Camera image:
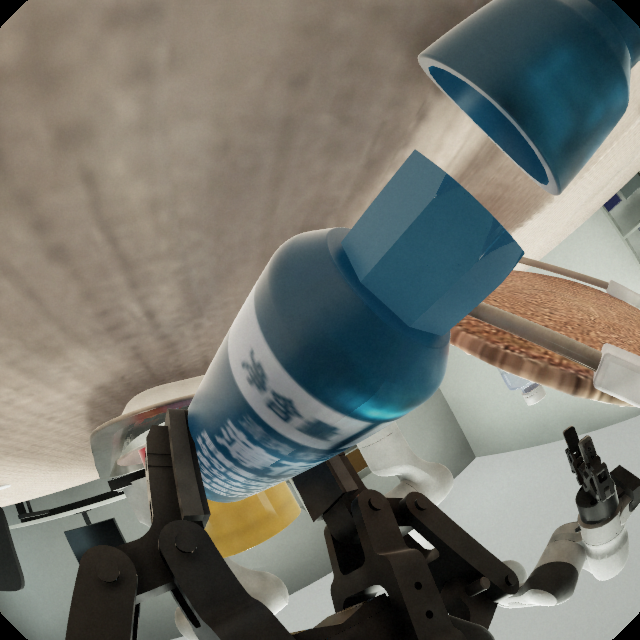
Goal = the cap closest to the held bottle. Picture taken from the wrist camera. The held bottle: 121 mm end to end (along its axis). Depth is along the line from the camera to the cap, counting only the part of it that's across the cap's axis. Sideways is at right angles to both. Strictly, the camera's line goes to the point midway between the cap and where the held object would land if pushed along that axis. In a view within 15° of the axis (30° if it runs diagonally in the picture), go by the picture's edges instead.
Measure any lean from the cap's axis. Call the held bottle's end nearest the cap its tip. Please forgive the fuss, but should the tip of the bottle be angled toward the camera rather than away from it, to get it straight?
Yes
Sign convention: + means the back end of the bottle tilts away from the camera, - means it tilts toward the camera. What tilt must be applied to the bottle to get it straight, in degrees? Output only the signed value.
+5
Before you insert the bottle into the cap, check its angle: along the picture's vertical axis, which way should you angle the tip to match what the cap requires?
Down
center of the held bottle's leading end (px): (471, 198)
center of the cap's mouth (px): (490, 123)
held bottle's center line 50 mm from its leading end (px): (307, 370)
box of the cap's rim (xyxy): [428, 66, 548, 185]
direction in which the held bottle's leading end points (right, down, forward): [0.54, -0.62, -0.57]
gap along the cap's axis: 11.5 mm
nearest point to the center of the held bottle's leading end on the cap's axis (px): (444, 168)
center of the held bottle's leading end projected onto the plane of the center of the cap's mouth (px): (521, 153)
